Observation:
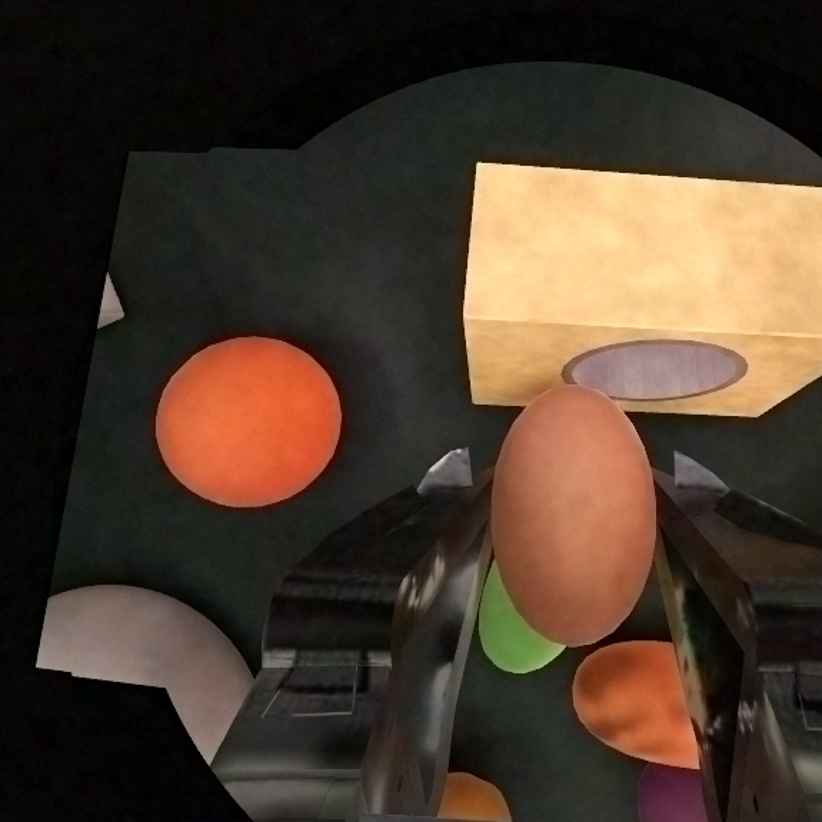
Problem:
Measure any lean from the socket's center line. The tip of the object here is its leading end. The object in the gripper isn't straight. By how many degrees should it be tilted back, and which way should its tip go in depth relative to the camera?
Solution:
6.3°, tip toward the camera
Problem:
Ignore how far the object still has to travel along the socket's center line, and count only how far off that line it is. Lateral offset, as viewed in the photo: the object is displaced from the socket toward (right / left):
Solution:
Left
